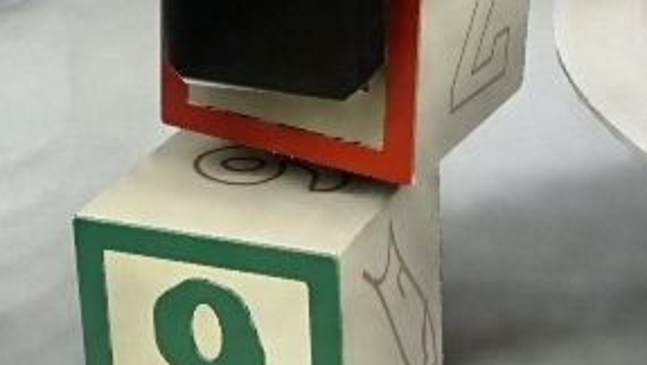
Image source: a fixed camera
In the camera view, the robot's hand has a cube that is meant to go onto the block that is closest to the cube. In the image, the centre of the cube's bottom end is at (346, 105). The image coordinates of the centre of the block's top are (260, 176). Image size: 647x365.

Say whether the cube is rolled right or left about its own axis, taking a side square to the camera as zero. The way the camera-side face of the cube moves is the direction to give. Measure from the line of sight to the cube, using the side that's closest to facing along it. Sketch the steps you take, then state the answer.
Across its bottom, its midline runs from (229, 78) to (471, 135)
Square to the camera, that would run from (212, 99) to (482, 111)
So it's rolled about 26° left
Answer: left

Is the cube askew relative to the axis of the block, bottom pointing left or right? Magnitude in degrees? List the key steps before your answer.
Bottom at (346, 105)
10 mm back along its center line: (349, 20)
If it were straight, that would be at (342, 19)
The difference has a component of 6.5 px right
At about 9.27 px/mm, that's 6.5 / 9.27 = 0.7 mm
Its tail end leans asin(0.7 / 10) = 4° that way, so its bottom points left
Answer: left, 4 degrees

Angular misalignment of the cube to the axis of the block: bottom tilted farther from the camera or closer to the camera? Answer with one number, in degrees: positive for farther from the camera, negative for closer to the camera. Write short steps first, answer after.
Bottom at (346, 105)
10 mm back along its center line: (349, 20)
If it were straight, that would be at (342, 19)
The difference has a component of 1.2 px closer to the camera
At about 2.89 px/mm, that's 1.2 / 2.89 = 0.4 mm
Its tail end leans asin(0.4 / 10) = 2° that way, so its bottom points farther from the camera
Answer: 2

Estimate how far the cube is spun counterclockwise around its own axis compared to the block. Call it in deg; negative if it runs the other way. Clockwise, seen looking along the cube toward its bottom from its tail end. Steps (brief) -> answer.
Across its bottom, its midline runs from (229, 78) to (471, 135)
Matched to the block, that would run from (224, 82) to (476, 130)
So it's rolled about 5° clockwise
Answer: -5

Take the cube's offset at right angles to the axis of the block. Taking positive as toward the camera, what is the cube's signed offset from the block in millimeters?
-8.7 mm

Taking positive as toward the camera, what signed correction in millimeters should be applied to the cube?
+8.7 mm
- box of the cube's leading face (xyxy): [159, 37, 524, 189]
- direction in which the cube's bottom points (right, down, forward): [0.00, 0.94, 0.34]
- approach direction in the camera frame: [0.07, 0.95, 0.29]
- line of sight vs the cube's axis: 67 degrees
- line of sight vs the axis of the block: 67 degrees
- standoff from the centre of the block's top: 4.3 mm
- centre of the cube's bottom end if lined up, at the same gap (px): (258, 138)
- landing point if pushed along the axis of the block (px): (347, 142)
